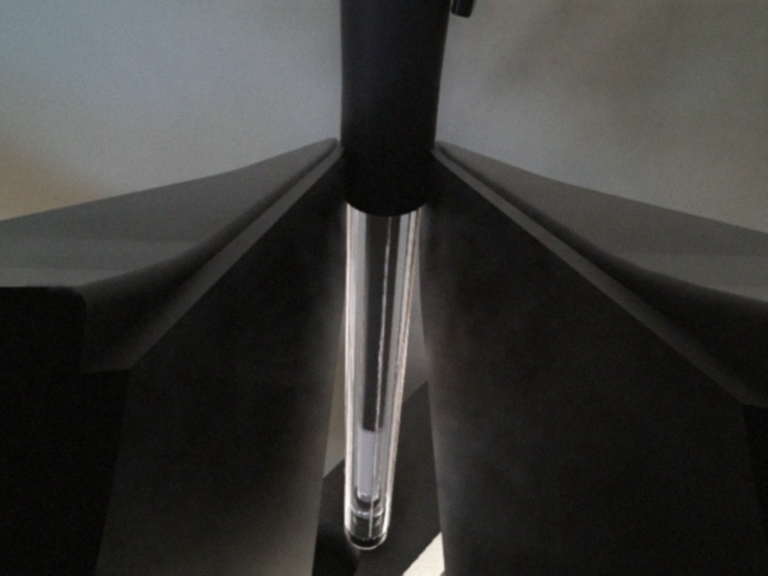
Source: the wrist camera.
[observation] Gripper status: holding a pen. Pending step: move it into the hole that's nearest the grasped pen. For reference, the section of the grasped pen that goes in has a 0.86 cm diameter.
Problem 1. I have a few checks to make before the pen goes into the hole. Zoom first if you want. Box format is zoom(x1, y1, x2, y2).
zoom(240, 356, 460, 576)
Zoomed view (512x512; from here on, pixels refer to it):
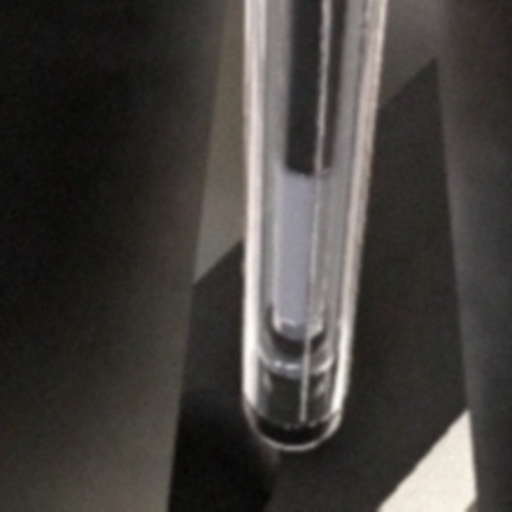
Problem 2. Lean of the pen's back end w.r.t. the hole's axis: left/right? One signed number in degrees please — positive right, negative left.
-1
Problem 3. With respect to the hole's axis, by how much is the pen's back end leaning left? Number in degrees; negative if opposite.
1
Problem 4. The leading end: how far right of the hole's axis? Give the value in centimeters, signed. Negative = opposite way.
0.7
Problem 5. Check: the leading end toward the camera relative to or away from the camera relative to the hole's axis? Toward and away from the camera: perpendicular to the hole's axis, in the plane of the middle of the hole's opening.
away
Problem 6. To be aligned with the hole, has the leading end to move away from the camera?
no
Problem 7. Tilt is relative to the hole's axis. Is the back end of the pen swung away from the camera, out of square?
Yes
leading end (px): [293, 409]
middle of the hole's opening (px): [203, 462]
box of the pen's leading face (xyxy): [244, 363, 343, 456]
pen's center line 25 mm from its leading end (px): [302, 242]
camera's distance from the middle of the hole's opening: 14.9 cm
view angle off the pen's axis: 28°
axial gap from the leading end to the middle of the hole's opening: 0.2 cm
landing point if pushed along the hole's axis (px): [292, 417]
